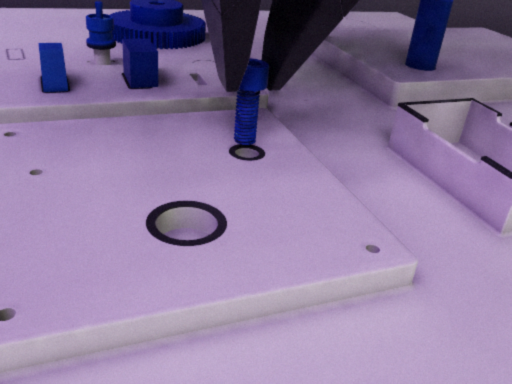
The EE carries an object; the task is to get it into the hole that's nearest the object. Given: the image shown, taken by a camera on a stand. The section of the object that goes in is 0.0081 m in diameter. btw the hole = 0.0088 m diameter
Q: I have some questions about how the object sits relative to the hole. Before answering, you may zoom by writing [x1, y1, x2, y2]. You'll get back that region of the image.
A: [170, 60, 310, 200]
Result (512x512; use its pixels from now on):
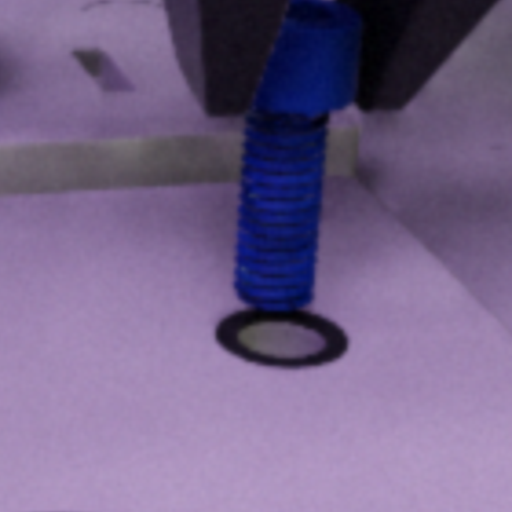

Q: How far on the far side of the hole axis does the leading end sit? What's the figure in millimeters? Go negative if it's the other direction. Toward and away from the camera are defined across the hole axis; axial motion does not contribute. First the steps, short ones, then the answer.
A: Leading end at (273, 294), hole at (282, 336)
Gap along the axis ≈ 1.6 mm
Pushed straight in, it lands at (271, 308)
Its miss has a component of 26.9 px away from the camera
Scale that way ≈ 4.45 px/mm
Offset = 26.9 / 4.45 = 6.0 mm
So: 6.0

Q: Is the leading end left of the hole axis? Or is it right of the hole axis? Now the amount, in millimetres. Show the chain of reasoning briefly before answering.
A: Leading end at (273, 294), hole at (282, 336)
Gap along the axis ≈ 1.6 mm
Pushed straight in, it lands at (271, 308)
Its miss has a component of 12.5 px left
Scale that way ≈ 10.17 px/mm
Offset = 12.5 / 10.17 = 1.2 mm
So: Left, 1.2 mm
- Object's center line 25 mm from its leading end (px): (292, 45)
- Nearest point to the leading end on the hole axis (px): (283, 321)
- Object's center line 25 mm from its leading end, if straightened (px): (294, 49)
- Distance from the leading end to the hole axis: 6.2 mm
